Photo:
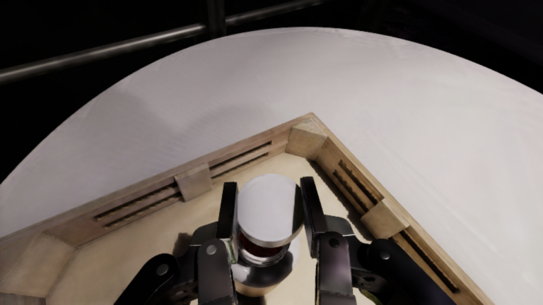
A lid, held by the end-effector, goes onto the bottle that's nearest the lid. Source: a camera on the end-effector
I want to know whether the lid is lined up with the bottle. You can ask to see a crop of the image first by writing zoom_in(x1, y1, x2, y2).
zoom_in(200, 120, 340, 260)
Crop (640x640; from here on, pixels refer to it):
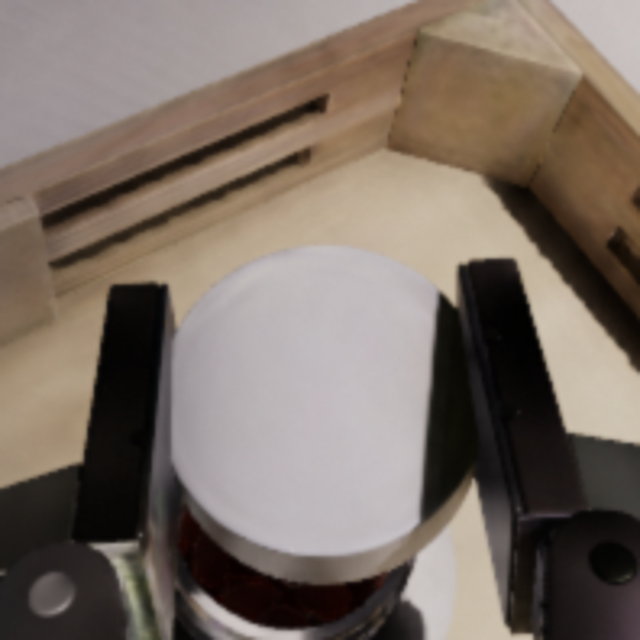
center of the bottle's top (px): (290, 505)
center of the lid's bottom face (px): (324, 421)
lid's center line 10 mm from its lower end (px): (322, 390)
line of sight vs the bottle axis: 18 degrees
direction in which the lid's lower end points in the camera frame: [0.03, 0.58, 0.81]
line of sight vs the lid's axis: 21 degrees
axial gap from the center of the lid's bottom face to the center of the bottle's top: 12.4 mm
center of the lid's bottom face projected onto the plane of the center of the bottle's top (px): (314, 455)
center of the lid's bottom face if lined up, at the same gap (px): (298, 473)
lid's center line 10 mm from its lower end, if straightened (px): (333, 390)

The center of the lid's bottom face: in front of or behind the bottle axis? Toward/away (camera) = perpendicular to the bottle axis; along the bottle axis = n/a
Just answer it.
behind

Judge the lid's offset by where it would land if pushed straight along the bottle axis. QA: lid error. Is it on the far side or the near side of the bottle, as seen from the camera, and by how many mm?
Far side, 7.5 mm

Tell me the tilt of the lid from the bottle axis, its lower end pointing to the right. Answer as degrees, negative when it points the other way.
+8

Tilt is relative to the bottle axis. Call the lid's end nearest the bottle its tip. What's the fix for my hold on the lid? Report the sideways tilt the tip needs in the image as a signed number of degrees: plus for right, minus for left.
-8°

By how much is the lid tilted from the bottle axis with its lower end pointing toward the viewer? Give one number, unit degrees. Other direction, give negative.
-2
